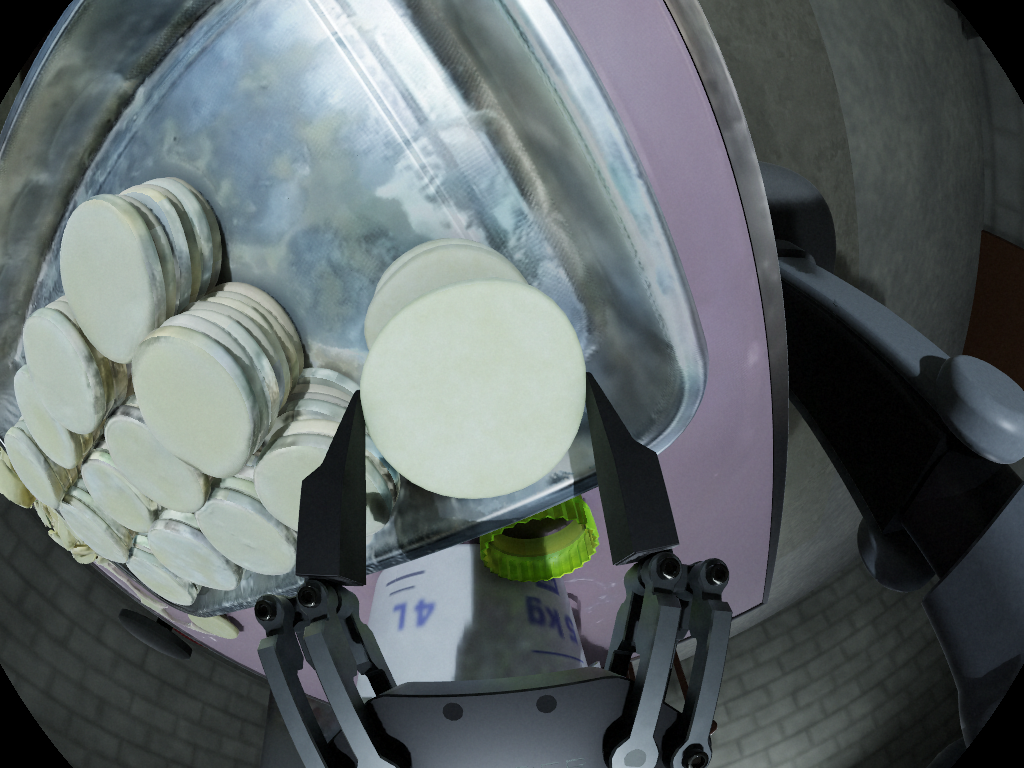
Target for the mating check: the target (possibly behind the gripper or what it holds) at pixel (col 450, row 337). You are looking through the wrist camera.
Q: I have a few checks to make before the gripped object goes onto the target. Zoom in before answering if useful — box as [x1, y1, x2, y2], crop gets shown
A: [270, 200, 660, 590]
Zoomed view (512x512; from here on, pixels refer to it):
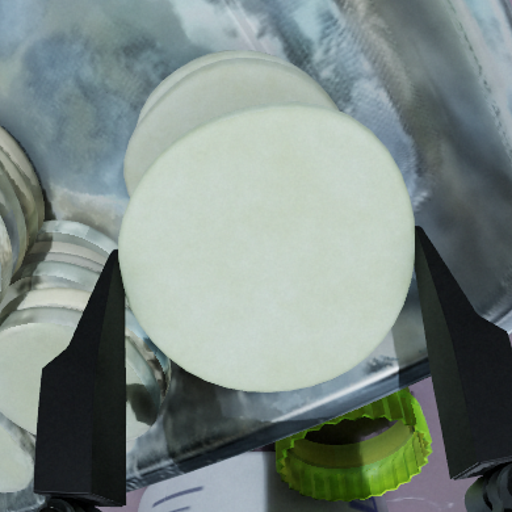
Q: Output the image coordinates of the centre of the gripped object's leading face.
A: (269, 250)
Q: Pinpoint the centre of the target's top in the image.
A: (237, 180)
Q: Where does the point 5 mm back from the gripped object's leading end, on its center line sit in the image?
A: (269, 257)
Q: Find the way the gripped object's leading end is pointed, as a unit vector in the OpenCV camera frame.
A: [-0.09, -0.32, 0.94]
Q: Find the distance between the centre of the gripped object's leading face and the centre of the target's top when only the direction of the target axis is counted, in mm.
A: 41.1 mm
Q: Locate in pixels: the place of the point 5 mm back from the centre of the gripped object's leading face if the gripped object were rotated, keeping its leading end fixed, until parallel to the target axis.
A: (270, 261)
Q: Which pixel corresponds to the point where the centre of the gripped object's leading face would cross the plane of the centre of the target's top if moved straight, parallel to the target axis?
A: (268, 180)
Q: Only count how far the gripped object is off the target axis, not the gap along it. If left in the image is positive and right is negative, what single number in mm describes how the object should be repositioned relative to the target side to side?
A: +9.9 mm
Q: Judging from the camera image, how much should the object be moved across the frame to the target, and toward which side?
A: 9.9 mm toward the left
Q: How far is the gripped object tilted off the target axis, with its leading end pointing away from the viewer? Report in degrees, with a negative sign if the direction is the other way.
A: 13
